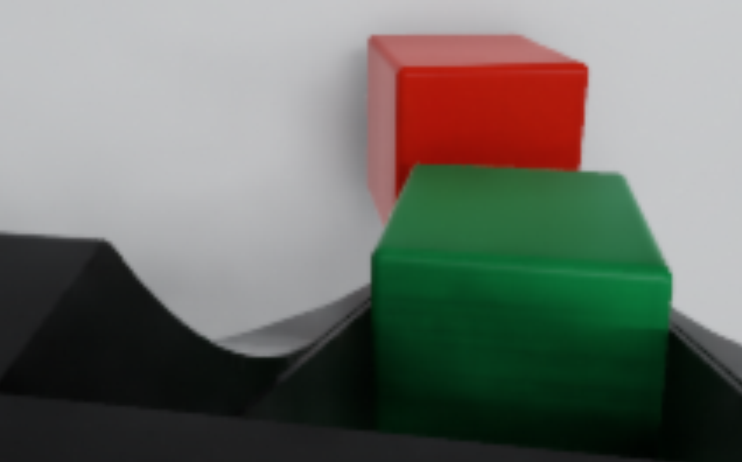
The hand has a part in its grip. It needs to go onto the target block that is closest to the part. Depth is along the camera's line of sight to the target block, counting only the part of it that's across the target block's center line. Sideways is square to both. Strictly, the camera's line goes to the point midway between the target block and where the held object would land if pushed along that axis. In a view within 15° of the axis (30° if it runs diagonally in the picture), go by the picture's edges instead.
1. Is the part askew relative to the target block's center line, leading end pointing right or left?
Right

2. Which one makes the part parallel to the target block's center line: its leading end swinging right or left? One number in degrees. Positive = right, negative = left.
-15

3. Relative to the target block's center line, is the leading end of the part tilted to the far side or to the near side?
Far side

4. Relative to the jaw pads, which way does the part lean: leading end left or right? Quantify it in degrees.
0°

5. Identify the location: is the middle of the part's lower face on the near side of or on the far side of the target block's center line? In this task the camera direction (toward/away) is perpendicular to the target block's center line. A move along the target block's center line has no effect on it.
Far side

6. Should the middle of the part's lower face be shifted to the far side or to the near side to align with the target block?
Near side

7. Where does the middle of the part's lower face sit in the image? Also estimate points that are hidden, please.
(513, 262)

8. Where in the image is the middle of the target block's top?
(493, 163)

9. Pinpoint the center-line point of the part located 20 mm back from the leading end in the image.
(513, 304)

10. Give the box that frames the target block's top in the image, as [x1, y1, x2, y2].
[395, 65, 591, 260]

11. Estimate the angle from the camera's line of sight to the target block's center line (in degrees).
28°

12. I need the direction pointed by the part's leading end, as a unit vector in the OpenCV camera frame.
[0.13, -0.21, 0.97]

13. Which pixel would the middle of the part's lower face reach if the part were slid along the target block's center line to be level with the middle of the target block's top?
(498, 240)

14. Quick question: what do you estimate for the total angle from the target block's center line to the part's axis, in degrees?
21°
